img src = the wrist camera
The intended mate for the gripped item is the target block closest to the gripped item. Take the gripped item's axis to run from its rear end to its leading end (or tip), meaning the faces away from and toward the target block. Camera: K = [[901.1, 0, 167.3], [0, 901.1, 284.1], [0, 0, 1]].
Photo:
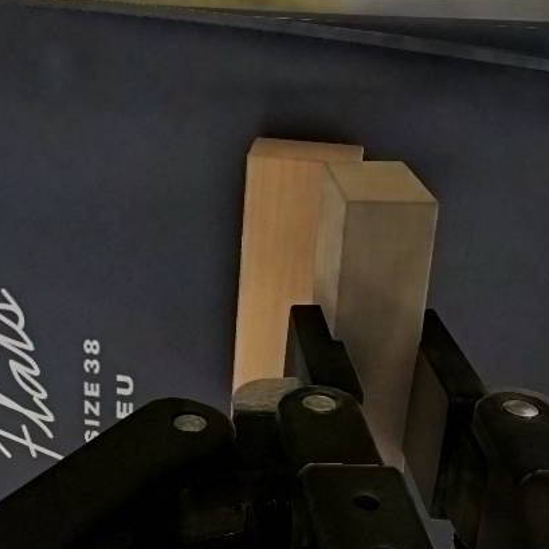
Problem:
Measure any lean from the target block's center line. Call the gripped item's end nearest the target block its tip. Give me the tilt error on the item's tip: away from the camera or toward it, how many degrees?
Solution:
Away from the camera, 3°

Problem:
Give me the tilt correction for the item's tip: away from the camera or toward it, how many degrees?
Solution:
Toward the camera, 3°

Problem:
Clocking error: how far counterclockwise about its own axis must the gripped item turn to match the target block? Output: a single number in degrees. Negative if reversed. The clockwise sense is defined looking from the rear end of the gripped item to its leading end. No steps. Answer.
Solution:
-1

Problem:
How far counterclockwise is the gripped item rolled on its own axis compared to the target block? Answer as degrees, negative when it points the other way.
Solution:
1

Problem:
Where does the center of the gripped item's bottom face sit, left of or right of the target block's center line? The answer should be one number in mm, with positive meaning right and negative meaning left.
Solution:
13

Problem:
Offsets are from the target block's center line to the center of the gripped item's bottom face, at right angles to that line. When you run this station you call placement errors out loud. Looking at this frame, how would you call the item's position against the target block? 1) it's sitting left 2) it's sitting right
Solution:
2

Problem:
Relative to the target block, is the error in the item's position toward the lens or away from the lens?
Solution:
Toward the lens

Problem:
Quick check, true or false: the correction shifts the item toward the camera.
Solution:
False

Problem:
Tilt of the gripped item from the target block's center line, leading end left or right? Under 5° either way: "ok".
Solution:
left

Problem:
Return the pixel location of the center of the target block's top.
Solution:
[289, 311]

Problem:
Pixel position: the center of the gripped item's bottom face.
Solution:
[345, 346]

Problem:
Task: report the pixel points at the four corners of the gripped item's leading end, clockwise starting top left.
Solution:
[323, 159], [404, 160], [364, 505], [295, 504]

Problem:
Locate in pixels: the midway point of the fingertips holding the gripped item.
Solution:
[354, 355]

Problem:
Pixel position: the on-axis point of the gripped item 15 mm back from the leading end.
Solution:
[358, 383]

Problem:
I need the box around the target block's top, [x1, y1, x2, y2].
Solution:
[227, 152, 364, 450]

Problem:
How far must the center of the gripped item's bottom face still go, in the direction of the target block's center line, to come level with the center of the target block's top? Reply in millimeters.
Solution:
34 mm

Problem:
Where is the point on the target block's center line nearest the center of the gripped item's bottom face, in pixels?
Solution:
[273, 382]

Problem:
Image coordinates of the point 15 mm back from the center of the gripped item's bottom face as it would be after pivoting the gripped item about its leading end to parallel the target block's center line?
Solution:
[341, 385]

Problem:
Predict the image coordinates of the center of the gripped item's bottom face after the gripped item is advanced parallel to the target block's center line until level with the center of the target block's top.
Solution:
[351, 277]
